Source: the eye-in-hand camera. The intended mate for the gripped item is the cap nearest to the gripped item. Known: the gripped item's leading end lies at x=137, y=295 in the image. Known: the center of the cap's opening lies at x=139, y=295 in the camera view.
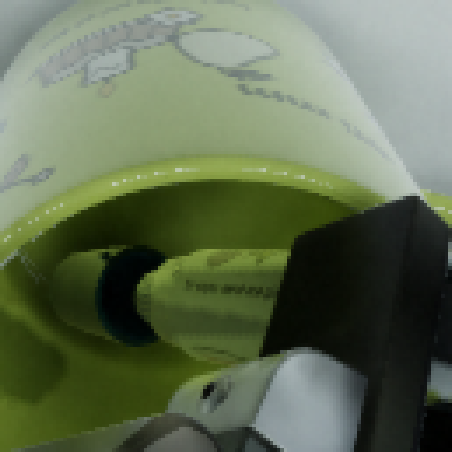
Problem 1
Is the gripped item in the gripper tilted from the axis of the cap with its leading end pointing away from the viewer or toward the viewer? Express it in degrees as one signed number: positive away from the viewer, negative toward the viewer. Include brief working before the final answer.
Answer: Leading end at x=137, y=295
50 mm back along its center line: x=301, y=314
If it were straight, that would be at x=277, y=310
The difference has a component of 24.7 px away from the viewer
At about 5.96 px/mm, that's 24.7 / 5.96 = 4.1 mm
Its tail end leans asin(4.1 / 50) = 5° that way, so its leading end points toward the viewer
So: -5
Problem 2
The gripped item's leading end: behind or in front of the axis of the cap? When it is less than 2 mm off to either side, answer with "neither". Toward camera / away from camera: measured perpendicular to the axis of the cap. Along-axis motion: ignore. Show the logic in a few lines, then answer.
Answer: Leading end at x=137, y=295, cap at x=139, y=295
Gap along the axis ≈ 5.6 mm
Pushed straight in, it lands at x=125, y=294
Its miss has a component of 13.8 px toward the viewer
Scale that way ≈ 4.88 px/mm
Offset = 13.8 / 4.88 = 2.8 mm
So: In front
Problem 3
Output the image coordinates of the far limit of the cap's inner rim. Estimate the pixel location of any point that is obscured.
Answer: x=175, y=299
